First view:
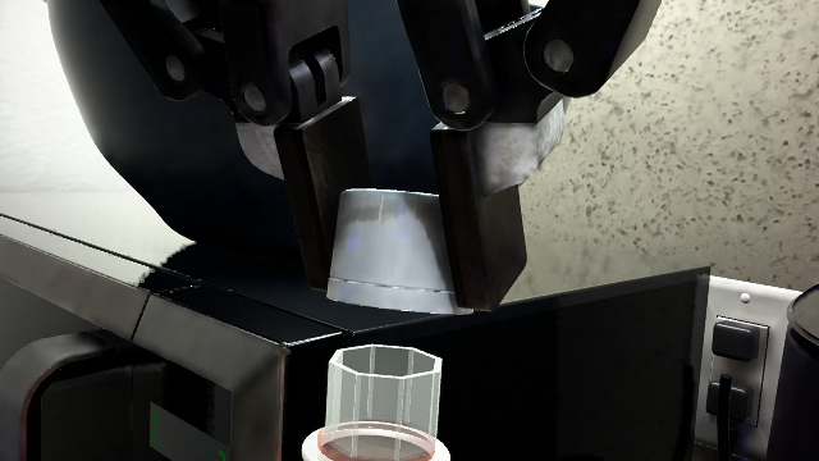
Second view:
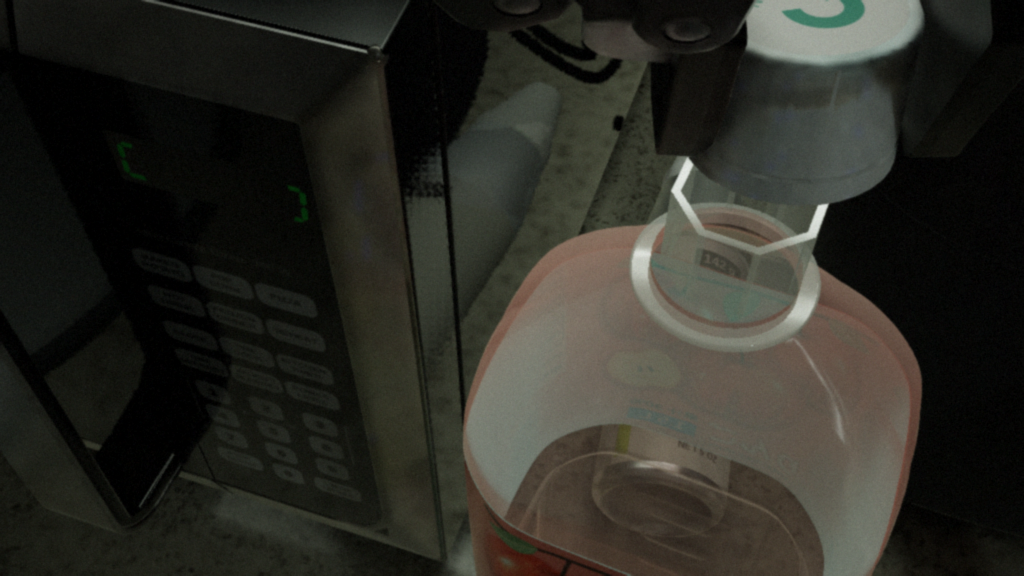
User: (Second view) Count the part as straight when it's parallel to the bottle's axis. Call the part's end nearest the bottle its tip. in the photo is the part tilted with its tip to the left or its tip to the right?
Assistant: right
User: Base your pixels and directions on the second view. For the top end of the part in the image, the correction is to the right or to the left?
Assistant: right
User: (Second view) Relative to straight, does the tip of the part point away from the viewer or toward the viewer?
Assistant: toward
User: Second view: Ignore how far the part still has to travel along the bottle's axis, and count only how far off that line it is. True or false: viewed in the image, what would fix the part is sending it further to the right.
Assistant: False
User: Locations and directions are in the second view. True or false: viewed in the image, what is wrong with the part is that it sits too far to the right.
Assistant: True
